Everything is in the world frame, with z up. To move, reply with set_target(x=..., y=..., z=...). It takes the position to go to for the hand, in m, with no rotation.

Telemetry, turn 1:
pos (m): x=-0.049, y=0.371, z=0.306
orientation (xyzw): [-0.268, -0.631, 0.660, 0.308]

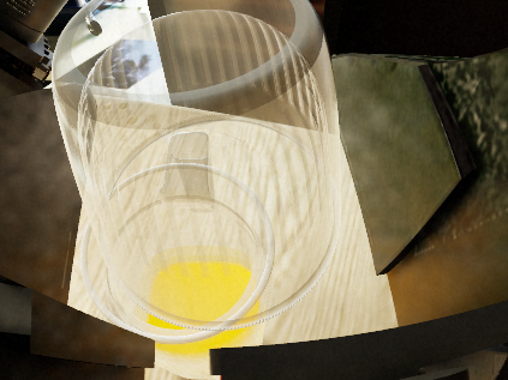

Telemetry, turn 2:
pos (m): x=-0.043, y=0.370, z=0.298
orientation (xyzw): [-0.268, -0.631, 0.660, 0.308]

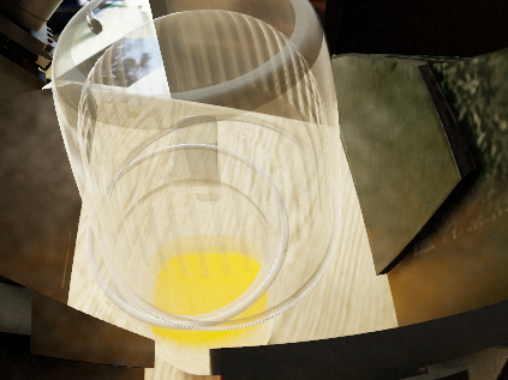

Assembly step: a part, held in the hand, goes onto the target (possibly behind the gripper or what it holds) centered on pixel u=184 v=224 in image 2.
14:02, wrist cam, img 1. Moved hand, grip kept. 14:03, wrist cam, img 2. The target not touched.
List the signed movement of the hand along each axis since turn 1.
x=0.006, y=-0.001, z=-0.008
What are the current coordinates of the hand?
x=-0.043, y=0.370, z=0.298
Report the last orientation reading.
[-0.268, -0.631, 0.660, 0.308]
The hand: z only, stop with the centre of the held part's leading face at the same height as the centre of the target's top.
set_target(x=-0.043, y=0.370, z=0.295)
